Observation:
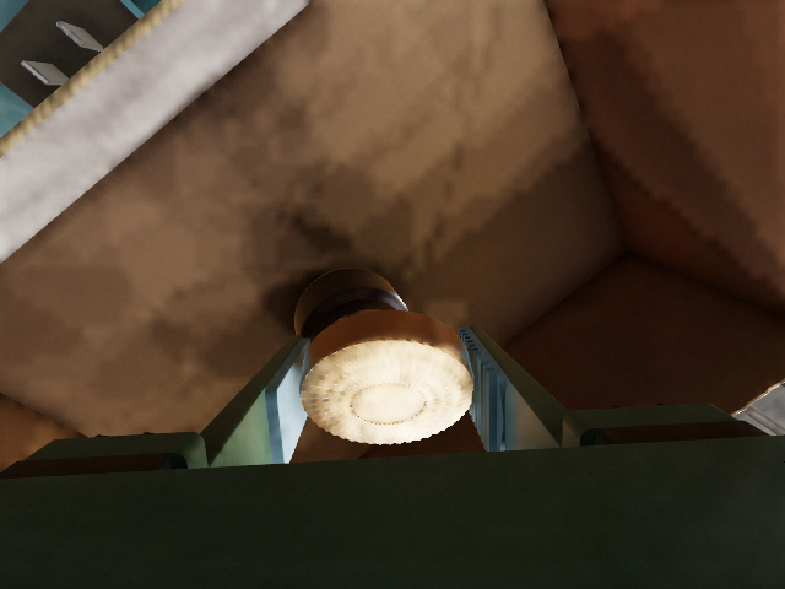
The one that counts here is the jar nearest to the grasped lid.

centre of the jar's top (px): (365, 356)
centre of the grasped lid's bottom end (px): (386, 369)
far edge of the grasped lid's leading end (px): (408, 413)
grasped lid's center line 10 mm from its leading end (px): (387, 394)
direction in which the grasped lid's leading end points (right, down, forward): [-0.04, -0.65, 0.76]
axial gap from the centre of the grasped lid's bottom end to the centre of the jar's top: 37.7 mm
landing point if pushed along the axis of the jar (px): (360, 315)
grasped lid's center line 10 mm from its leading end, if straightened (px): (395, 388)
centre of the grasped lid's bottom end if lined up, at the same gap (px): (390, 416)
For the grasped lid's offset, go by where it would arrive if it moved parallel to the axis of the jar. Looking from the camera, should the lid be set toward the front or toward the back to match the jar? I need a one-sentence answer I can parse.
It should be set toward the back.
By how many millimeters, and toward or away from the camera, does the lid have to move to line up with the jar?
20.3 mm away from the camera.
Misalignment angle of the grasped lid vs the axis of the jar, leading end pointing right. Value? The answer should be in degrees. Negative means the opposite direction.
18
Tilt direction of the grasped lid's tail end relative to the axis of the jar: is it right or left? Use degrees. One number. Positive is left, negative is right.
18
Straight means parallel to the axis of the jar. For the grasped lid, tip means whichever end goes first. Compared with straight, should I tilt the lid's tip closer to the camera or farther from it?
Farther from the camera.
